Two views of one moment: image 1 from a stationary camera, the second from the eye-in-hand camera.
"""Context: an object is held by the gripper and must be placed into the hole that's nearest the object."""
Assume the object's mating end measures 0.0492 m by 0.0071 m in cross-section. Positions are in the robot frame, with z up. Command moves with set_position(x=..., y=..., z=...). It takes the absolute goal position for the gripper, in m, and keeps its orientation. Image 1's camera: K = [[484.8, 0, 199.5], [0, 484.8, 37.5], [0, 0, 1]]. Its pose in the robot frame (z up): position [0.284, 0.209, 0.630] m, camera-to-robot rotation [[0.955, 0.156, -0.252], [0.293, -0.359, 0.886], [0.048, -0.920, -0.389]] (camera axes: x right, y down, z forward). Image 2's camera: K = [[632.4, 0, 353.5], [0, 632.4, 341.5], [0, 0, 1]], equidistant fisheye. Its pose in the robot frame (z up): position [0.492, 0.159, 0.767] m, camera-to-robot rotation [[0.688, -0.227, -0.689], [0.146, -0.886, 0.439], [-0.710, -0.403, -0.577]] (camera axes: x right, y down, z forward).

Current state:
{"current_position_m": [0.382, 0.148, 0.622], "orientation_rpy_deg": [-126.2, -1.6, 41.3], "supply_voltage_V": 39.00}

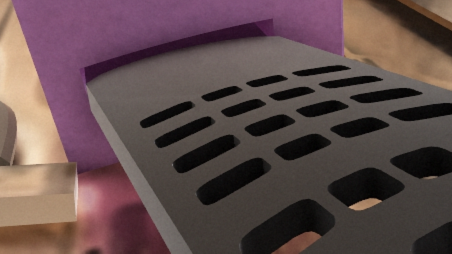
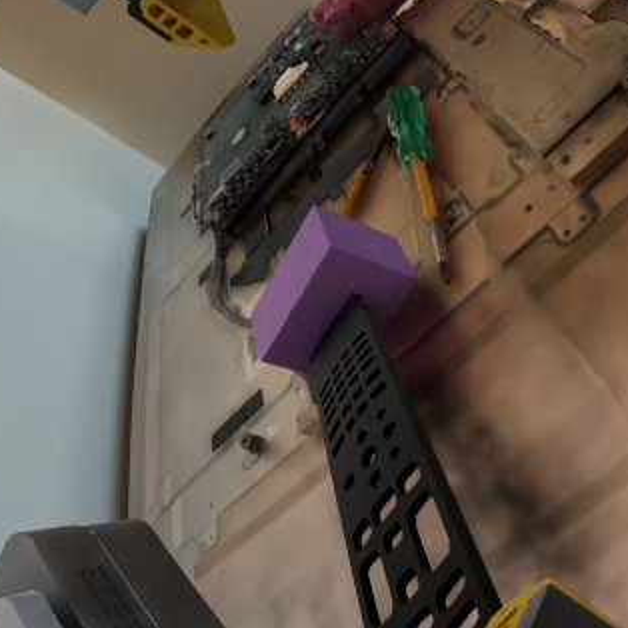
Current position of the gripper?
[0.382, 0.148, 0.622]

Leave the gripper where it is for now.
set_position(x=0.382, y=0.148, z=0.622)
